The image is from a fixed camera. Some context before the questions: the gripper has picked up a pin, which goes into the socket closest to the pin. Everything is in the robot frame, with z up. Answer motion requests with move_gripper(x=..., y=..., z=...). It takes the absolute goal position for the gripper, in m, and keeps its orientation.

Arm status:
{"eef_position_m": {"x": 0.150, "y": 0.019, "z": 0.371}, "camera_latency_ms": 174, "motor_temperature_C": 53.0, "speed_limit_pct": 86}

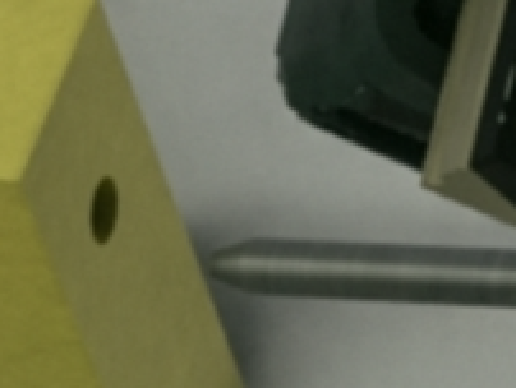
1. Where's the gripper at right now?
{"x": 0.150, "y": 0.019, "z": 0.371}
